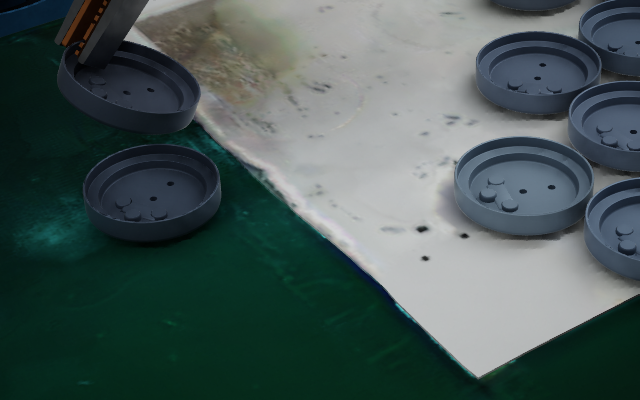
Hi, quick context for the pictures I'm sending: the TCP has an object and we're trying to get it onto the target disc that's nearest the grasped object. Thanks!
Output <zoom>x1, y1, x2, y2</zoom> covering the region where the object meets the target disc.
<zoom>0, 0, 350, 350</zoom>
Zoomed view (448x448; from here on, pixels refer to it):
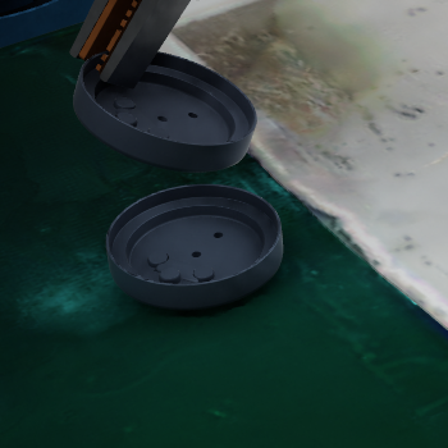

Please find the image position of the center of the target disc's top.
(193, 232)

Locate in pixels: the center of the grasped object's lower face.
(159, 126)

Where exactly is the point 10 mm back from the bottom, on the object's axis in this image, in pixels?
(167, 103)

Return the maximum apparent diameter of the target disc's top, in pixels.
176 px

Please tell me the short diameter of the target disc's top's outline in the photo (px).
100 px

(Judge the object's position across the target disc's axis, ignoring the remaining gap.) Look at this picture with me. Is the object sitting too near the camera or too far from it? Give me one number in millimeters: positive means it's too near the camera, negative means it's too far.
-7 mm

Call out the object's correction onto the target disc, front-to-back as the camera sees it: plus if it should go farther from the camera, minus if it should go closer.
-7 mm

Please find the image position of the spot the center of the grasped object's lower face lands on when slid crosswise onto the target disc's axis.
(181, 134)

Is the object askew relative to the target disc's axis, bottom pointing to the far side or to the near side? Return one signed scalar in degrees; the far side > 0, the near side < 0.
-1

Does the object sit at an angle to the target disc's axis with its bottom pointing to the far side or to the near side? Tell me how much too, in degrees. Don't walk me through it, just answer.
near side, 1°

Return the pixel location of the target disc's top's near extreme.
(200, 284)

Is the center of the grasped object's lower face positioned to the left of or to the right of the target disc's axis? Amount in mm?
left, 7 mm

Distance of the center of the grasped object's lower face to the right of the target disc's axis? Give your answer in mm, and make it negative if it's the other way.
-7

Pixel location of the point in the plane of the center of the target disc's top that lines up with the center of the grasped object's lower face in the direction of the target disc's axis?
(172, 224)

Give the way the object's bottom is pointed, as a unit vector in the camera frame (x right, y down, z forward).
[-0.32, 0.81, 0.49]

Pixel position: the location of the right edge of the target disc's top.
(281, 221)

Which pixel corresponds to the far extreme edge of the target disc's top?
(187, 184)
